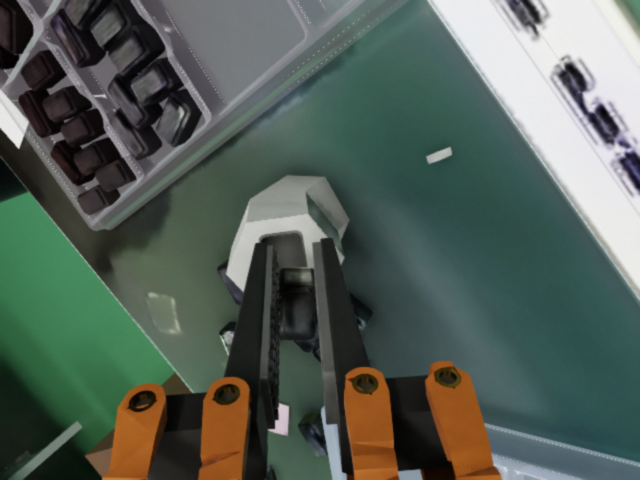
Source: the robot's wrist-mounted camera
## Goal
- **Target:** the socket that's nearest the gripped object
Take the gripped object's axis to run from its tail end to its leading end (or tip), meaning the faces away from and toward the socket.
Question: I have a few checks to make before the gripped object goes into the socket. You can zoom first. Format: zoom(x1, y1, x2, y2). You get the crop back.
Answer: zoom(200, 210, 360, 370)
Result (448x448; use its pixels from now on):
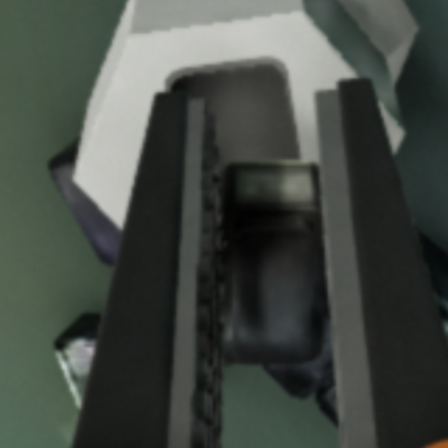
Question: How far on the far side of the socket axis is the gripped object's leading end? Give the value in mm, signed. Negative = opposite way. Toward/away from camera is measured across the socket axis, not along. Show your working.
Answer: Leading end at (270, 237), socket at (239, 158)
Gap along the axis ≈ 16.8 mm
Pushed straight in, it lands at (267, 180)
Its miss has a component of 23.4 px further from the camera
Scale that way ≈ 5.81 px/mm
Offset = 23.4 / 5.81 = 4.0 mm
Answer: 4.0
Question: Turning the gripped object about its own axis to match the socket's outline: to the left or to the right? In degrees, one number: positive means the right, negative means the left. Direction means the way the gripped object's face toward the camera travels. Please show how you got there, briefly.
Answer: Across its leading end, its midline runs from (219, 238) to (321, 237)
Matched to the socket, that would run from (220, 244) to (321, 231)
So it's rolled about 9° to the right
Answer: -9
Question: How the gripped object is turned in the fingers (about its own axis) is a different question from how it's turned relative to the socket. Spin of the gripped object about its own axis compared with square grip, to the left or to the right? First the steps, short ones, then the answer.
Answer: Across its leading end, its midline runs from (219, 238) to (321, 237)
Square in the fingers, that would run from (219, 241) to (321, 234)
So it's rolled about 5° to the right
Answer: right
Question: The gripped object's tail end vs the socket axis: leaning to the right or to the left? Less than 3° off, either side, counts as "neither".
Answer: neither
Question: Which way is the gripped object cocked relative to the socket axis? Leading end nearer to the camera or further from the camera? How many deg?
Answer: 7° nearer
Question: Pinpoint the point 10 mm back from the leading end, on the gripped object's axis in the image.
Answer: (272, 283)
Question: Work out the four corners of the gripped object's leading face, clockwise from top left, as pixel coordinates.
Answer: (218, 158), (325, 158), (318, 310), (219, 311)
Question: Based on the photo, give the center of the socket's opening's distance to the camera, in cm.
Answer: 20.6 cm
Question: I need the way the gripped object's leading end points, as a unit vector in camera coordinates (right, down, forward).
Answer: [-0.06, -0.52, 0.85]
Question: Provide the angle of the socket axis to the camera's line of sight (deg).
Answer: 28
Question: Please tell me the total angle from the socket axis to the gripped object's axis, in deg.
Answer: 7
